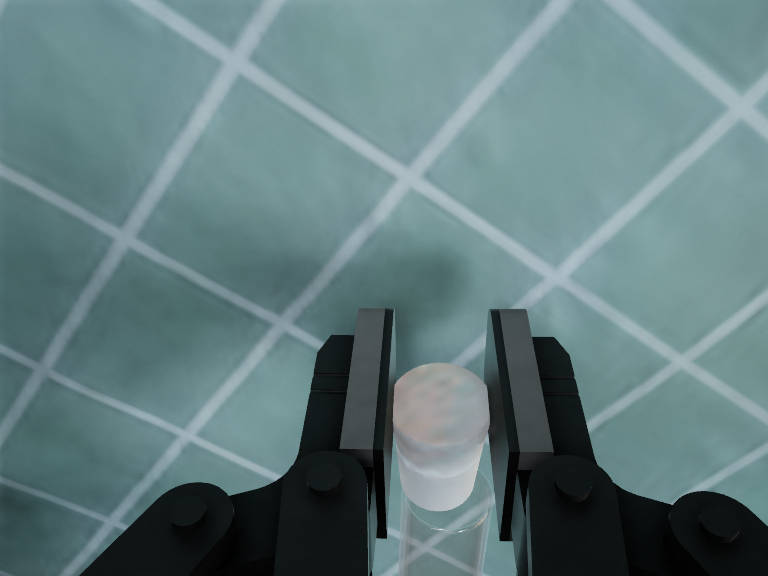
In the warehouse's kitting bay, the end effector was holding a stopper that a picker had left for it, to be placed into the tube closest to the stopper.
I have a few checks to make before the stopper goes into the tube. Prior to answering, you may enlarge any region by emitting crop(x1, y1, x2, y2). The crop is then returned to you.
crop(290, 320, 540, 570)
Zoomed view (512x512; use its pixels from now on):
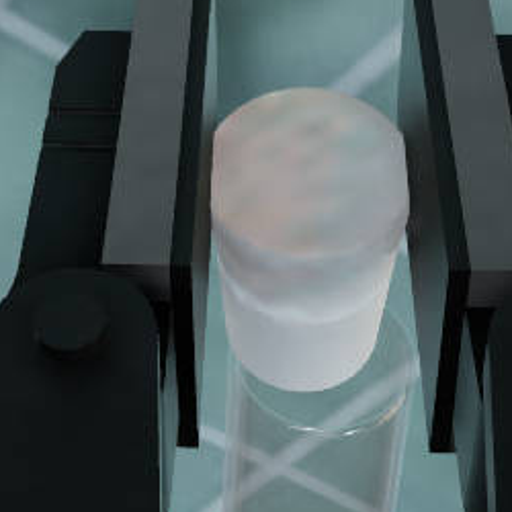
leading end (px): (301, 326)
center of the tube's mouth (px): (322, 353)
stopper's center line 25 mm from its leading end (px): (308, 186)
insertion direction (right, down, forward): [-0.01, 0.80, 0.61]
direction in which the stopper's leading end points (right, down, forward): [0.02, 0.70, 0.71]
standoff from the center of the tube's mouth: 2.2 mm
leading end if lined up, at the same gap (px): (323, 340)
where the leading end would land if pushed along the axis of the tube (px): (300, 339)
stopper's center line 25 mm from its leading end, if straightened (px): (315, 157)
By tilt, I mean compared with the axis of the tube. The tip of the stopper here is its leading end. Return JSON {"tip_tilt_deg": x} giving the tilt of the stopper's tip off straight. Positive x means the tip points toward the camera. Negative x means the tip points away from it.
{"tip_tilt_deg": -8}
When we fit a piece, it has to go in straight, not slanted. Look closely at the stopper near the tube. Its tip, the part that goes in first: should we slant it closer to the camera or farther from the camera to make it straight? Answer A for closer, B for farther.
A
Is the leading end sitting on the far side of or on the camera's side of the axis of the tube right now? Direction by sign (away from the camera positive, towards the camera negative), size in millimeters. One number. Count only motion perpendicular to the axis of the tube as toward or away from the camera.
1.6
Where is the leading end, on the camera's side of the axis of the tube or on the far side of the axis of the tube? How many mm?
far side, 1.6 mm
